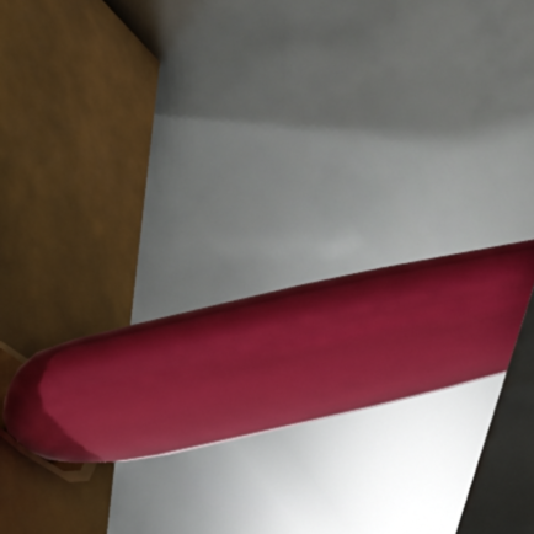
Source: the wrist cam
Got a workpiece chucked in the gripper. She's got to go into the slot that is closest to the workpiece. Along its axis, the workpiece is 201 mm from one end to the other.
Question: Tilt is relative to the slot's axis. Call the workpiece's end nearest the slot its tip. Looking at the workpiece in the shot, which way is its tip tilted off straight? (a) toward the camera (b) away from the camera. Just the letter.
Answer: b
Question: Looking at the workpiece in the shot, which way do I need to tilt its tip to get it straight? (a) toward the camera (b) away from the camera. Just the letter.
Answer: a
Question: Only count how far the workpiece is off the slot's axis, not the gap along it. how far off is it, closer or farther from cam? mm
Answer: closer, 4.2 mm
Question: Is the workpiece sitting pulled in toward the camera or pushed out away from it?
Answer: Pulled in toward the camera, 4.2 mm.
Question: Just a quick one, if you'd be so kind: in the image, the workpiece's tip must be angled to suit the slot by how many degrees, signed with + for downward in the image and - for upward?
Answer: +2.0°
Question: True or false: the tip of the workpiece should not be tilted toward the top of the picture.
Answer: True
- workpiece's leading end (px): (18, 423)
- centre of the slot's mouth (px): (30, 409)
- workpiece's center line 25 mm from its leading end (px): (223, 376)
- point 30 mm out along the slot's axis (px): (273, 342)
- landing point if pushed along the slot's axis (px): (10, 425)
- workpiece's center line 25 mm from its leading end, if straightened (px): (224, 366)
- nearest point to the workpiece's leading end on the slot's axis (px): (38, 407)
